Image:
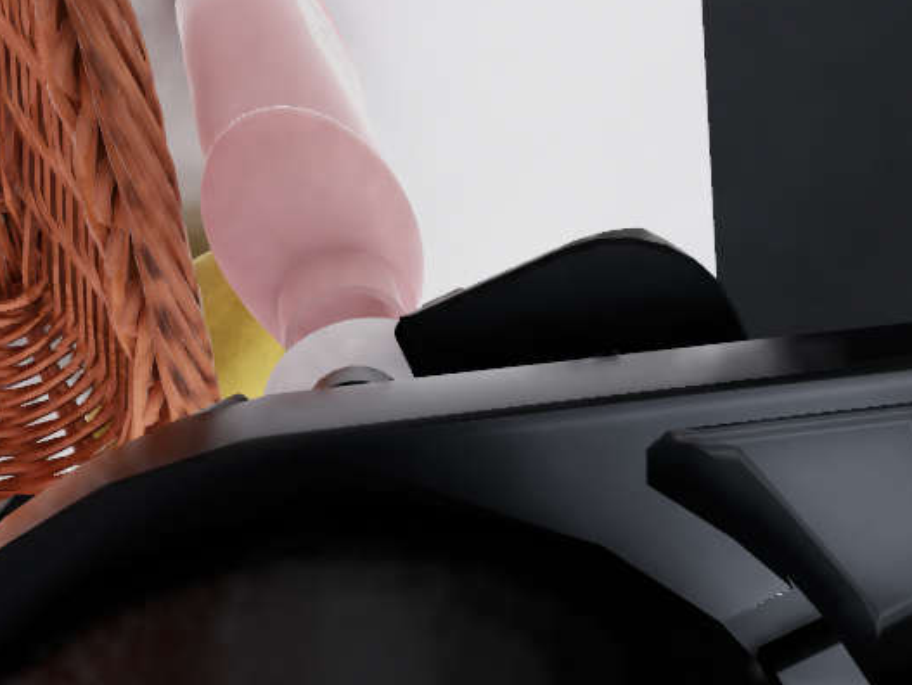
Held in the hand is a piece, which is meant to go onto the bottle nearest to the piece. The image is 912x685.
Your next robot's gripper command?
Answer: Swing the piece's rear end 3 deg right and 4 deg farther from the camera, pivoting on its leading end. Then slide it straight on.
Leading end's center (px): (363, 397)
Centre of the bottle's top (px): (346, 336)
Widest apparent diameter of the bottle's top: 126 px
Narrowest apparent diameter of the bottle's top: 96 px
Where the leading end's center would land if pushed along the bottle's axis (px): (346, 332)
